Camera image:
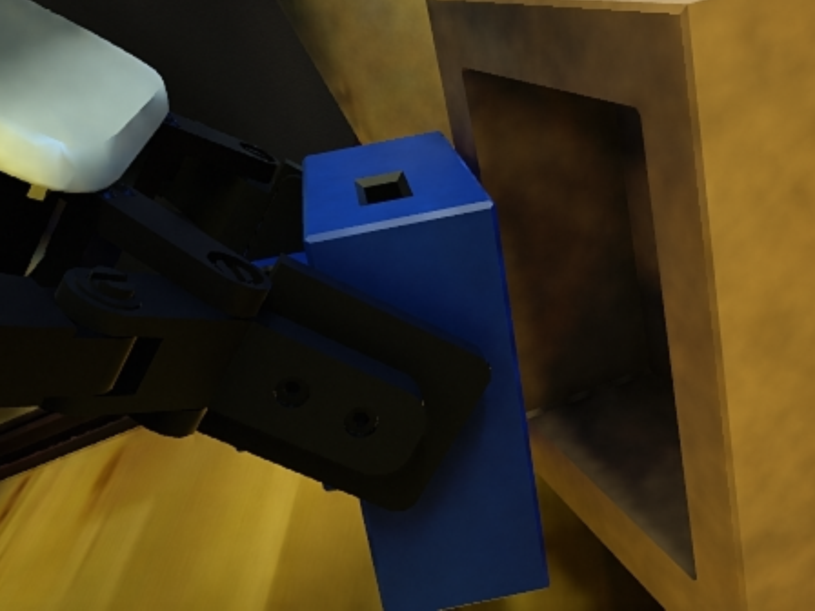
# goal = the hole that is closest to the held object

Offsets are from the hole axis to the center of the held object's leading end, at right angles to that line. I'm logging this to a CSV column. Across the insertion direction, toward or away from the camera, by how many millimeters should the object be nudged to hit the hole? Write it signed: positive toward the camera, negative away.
24

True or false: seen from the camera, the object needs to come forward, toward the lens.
True

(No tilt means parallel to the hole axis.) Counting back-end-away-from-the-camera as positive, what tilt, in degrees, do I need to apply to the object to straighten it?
-10.4 degrees

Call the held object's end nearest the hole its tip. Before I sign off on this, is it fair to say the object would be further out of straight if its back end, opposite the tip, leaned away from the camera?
Yes

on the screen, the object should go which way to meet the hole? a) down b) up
b

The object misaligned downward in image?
Yes

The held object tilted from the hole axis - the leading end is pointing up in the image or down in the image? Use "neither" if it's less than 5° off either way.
down

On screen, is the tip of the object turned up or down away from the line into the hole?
down
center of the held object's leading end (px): [492, 341]
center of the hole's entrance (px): [568, 301]
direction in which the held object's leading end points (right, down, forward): [0.98, -0.19, 0.03]
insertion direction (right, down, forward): [0.93, -0.30, 0.22]
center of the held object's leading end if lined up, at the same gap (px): [524, 316]
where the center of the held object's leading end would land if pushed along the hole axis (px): [531, 327]
